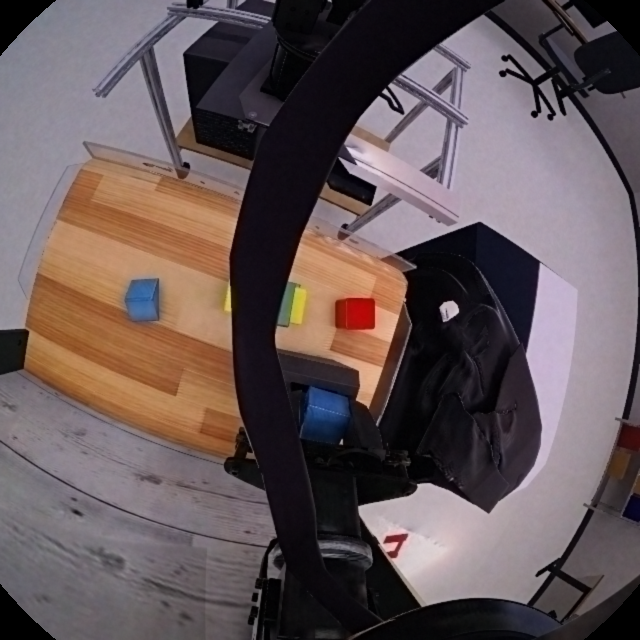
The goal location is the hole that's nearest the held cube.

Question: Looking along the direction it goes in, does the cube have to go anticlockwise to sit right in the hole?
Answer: Yes
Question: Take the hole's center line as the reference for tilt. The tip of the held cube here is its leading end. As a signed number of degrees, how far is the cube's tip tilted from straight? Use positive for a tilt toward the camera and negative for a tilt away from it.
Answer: -9°
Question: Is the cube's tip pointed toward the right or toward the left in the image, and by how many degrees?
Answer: Toward the left, 4°
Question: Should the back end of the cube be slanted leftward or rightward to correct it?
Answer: It should be slanted leftward.
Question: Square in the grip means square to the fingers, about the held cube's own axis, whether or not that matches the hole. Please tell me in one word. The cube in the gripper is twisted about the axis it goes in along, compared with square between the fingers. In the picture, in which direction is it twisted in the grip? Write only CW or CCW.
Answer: CW
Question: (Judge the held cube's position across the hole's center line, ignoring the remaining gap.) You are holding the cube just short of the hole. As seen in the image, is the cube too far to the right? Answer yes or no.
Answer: Yes
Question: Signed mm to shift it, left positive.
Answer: 9 mm
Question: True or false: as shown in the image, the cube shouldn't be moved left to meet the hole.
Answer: False
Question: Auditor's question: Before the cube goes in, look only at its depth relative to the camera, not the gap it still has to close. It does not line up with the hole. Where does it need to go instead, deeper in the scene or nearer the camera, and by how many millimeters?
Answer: Deeper in the scene, 2 mm
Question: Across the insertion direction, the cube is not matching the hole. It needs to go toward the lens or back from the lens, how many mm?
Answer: Back from the lens, 2 mm.
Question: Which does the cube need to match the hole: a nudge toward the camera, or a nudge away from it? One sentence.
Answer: It needs a nudge away from the camera.
